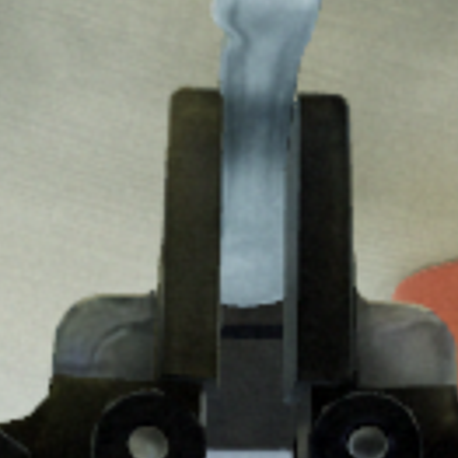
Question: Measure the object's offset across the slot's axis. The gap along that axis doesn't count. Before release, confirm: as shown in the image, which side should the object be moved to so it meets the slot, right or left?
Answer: Right
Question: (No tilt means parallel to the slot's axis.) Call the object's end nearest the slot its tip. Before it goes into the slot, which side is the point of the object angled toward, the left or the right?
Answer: It's angled toward the right.
